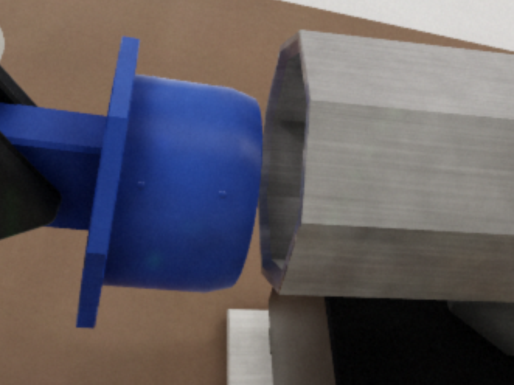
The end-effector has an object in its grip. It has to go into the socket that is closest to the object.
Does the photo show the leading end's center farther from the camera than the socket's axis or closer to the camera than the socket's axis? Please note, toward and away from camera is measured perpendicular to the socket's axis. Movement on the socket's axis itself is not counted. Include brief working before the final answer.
Leading end at [240, 190], socket at [279, 158]
Gap along the axis ≈ 7.5 mm
Pushed straight in, it lands at [271, 192]
Its miss has a component of 5.4 px farther from the camera
Scale that way ≈ 0.71 px/mm
Offset = 5.4 / 0.71 = 7.6 mm
=> farther

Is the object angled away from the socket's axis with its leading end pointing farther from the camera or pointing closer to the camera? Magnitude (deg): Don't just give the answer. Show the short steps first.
If it were straight, the object would be seen about 83° from end-on
It's seen about 80° from end-on
Its back end leans 83 - 80 = 3° closer to the camera, so its leading end points farther from the camera
=> farther, 3°

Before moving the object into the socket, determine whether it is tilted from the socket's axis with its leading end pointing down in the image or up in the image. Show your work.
Leading end at [240, 190]
30 mm back along its center line: [113, 176]
If it were straight, that would be at [113, 182]
The difference has a component of 5.9 px up in the image
At about 4.35 px/mm, that's 5.9 / 4.35 = 1.4 mm
Its back end leans asin(1.4 / 30) = 3° that way, so its leading end points down in the image
=> down
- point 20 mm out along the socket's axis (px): [193, 151]
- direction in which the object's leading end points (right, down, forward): [0.96, 0.15, 0.25]
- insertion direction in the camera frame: [0.97, 0.10, 0.21]
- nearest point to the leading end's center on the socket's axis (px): [247, 155]
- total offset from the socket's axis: 11.3 mm
